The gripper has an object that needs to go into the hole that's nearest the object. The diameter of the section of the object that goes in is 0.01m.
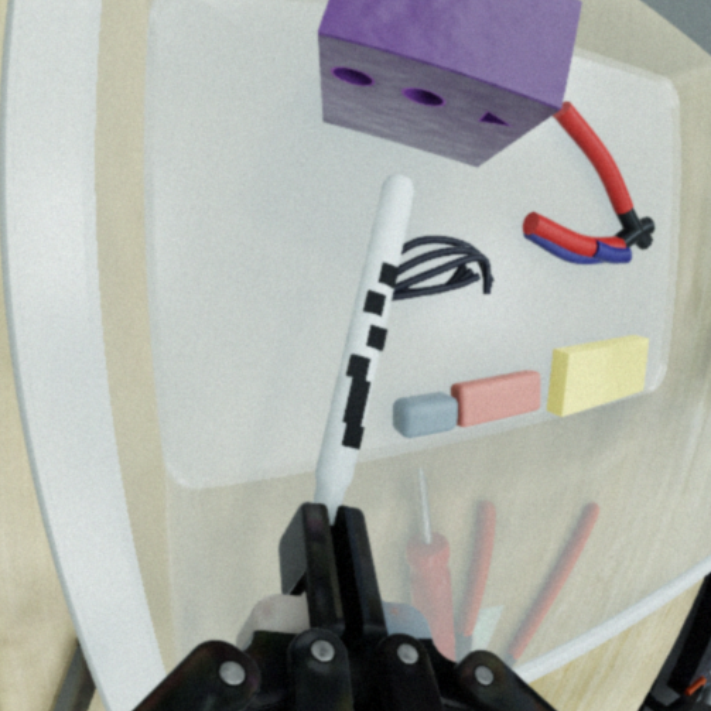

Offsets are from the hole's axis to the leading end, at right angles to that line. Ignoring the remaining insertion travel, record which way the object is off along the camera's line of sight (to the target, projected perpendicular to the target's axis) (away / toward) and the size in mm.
Toward, 2.3 mm

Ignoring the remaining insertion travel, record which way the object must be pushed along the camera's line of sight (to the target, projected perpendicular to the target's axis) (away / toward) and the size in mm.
Away, 2.3 mm

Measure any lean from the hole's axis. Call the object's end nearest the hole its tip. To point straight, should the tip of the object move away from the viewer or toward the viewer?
toward

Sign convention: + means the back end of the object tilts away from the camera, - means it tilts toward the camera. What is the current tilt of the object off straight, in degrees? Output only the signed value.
-18

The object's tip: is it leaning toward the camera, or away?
away

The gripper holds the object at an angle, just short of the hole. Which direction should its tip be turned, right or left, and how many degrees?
Right, 3 degrees

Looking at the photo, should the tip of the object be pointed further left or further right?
It should be pointed further right.

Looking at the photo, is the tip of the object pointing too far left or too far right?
It's pointing too far left.
